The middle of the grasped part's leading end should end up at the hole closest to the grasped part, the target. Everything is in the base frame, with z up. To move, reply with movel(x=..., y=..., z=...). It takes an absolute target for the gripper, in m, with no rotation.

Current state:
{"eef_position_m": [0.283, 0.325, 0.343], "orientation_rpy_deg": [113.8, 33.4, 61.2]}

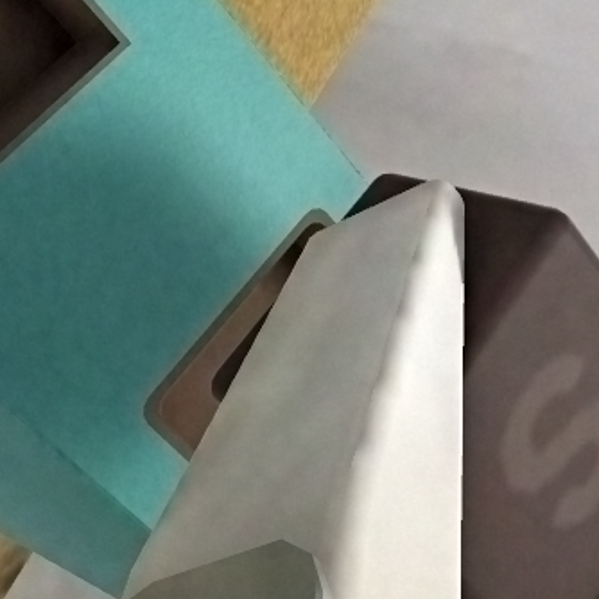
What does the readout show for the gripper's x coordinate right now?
0.283

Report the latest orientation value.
[113.8, 33.4, 61.2]
